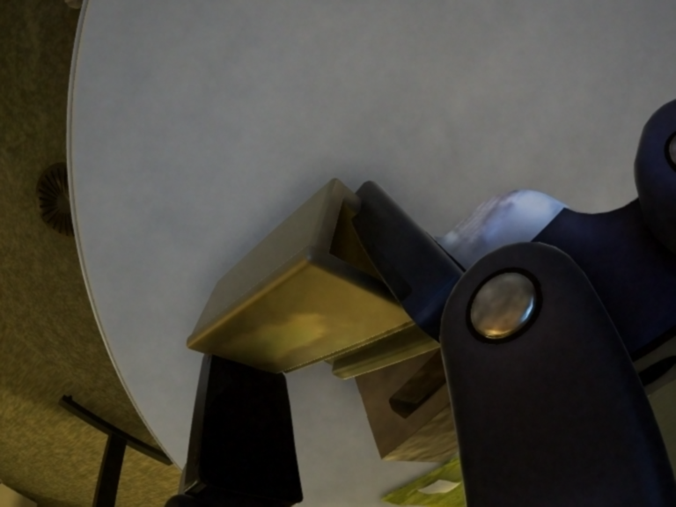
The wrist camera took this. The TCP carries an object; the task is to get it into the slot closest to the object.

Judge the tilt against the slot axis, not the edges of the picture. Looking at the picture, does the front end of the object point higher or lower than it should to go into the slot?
lower

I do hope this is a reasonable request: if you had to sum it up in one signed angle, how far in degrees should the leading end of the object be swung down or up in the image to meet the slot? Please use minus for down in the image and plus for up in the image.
+10°

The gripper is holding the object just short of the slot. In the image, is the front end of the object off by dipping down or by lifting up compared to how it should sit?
down

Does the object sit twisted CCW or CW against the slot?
It sits twisted 24° CW.

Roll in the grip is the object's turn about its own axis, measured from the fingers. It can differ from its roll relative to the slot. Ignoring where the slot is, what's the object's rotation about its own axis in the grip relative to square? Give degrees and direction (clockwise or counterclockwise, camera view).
25° clockwise

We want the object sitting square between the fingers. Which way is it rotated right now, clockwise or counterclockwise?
Right now it's rotated clockwise, by 25°.
